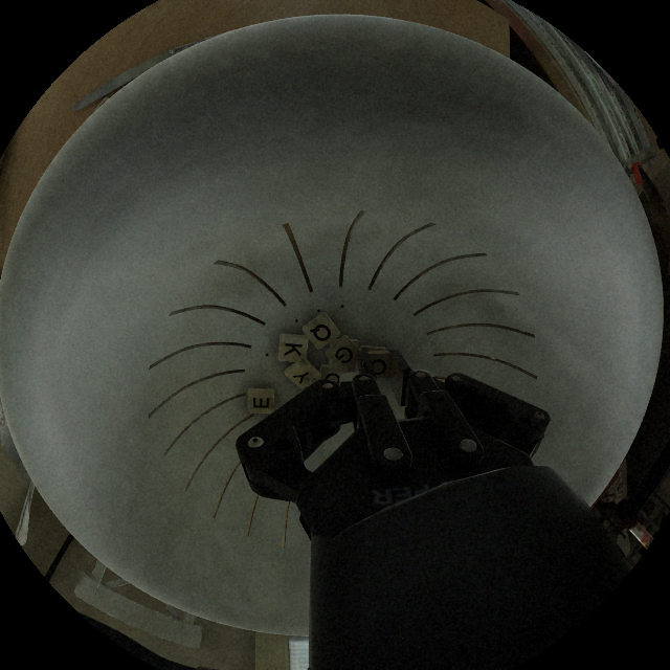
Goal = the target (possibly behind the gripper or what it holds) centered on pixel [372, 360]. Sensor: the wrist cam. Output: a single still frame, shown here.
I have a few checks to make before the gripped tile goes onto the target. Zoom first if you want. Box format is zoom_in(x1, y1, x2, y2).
zoom_in(340, 310, 450, 420)
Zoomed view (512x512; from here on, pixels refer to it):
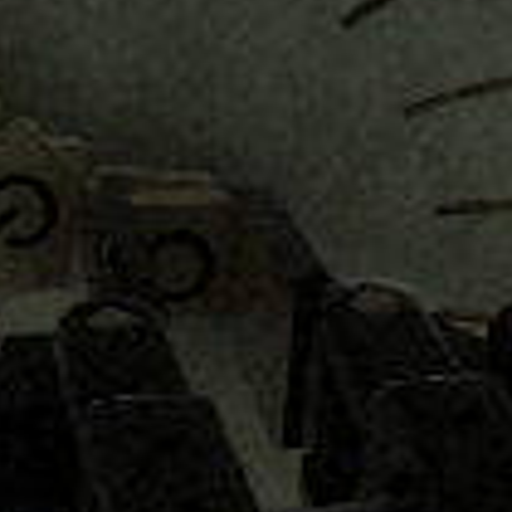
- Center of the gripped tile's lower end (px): (170, 250)
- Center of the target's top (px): (149, 237)
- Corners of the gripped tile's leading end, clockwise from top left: (107, 192), (237, 188), (229, 304), (104, 310)
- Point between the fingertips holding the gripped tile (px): (170, 249)
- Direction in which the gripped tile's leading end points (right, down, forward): [-0.02, -0.33, 0.94]
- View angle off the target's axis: 27°
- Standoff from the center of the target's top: 6.9 mm
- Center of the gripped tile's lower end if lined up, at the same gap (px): (160, 255)
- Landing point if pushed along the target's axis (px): (158, 232)
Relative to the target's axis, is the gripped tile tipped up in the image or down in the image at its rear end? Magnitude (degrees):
Down, 2°
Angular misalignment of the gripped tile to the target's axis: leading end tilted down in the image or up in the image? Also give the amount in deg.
Up, 2°
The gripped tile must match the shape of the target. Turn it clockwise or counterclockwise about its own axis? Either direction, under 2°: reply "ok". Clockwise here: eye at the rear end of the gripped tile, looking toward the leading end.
Clockwise
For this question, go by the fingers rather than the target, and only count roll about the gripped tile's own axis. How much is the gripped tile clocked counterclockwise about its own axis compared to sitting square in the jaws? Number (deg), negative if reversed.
1
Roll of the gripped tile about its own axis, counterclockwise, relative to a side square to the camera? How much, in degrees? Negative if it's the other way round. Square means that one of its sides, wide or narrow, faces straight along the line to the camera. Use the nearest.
-22
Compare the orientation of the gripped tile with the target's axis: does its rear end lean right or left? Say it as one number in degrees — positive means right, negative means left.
-4
